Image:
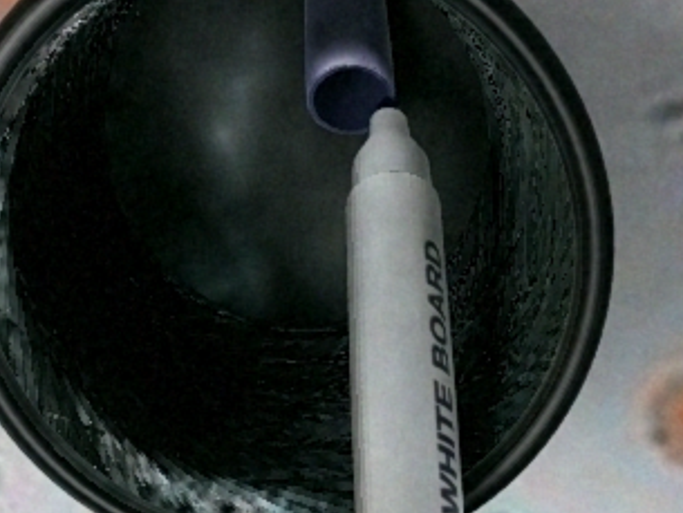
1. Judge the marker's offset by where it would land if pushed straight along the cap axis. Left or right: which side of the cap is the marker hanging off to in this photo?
right

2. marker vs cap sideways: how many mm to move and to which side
6.4 mm, left

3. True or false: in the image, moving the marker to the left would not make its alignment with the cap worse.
True

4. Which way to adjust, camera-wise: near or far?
Far.

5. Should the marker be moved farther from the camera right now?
Yes
